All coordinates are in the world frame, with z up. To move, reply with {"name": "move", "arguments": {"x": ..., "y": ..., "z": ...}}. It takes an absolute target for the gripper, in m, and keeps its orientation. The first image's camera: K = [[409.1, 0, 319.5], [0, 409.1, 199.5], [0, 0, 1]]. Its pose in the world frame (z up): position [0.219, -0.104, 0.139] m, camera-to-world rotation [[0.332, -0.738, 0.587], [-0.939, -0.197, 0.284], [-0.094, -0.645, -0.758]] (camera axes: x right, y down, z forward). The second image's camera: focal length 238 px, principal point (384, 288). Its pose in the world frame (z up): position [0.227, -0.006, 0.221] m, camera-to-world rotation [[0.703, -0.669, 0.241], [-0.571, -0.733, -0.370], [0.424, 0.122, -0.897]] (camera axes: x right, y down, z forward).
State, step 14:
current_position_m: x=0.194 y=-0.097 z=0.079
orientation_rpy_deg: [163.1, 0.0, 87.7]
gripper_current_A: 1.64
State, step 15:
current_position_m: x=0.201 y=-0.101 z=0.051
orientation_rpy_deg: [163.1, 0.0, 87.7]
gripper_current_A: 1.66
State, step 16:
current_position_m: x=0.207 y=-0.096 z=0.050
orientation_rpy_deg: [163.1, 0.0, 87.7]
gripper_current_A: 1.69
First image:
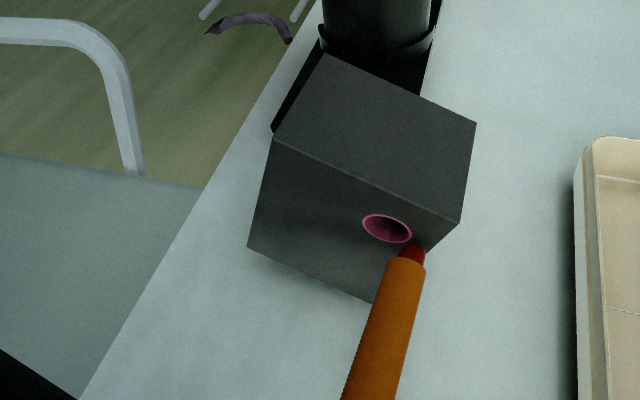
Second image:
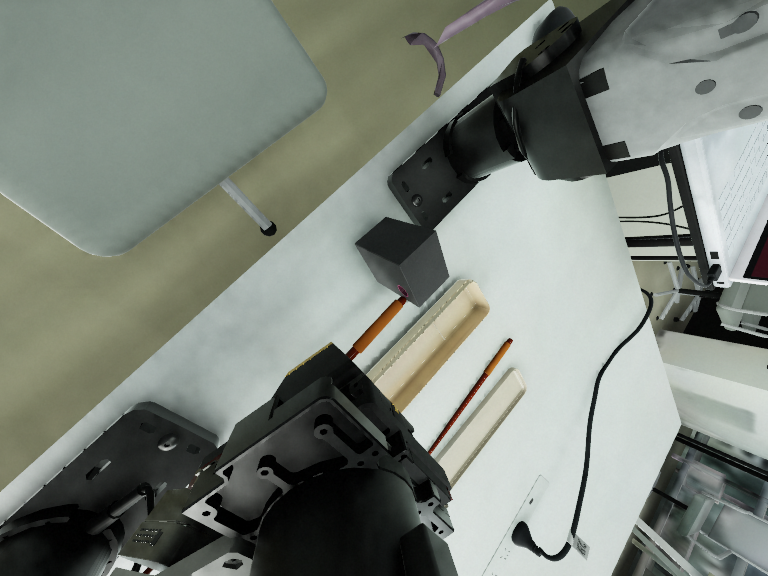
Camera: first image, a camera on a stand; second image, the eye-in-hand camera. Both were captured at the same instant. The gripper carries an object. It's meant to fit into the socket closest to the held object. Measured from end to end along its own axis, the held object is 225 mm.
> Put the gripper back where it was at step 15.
{"name": "move", "arguments": {"x": 0.201, "y": -0.101, "z": 0.051}}

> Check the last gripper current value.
1.69 A
